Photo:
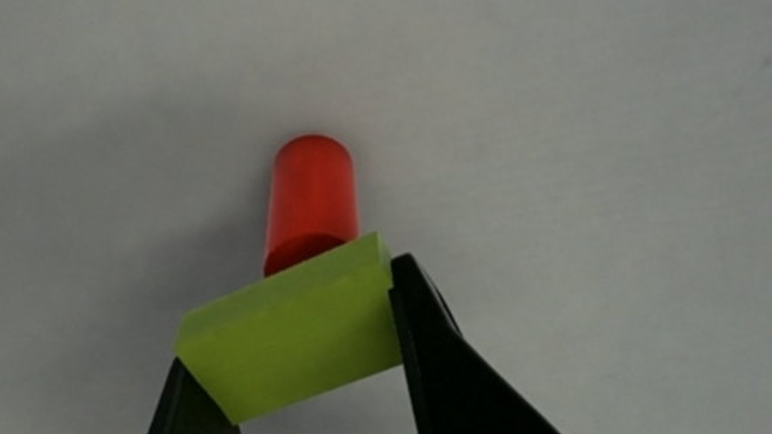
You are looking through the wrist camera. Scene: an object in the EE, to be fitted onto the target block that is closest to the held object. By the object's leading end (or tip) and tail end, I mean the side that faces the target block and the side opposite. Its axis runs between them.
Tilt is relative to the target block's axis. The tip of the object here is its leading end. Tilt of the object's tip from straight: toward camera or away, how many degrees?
Away, 5°
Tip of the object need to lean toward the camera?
Yes
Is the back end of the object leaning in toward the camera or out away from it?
toward
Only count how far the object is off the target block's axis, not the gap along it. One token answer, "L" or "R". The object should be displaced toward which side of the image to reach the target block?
R
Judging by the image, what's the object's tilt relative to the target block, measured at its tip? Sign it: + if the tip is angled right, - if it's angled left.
3°
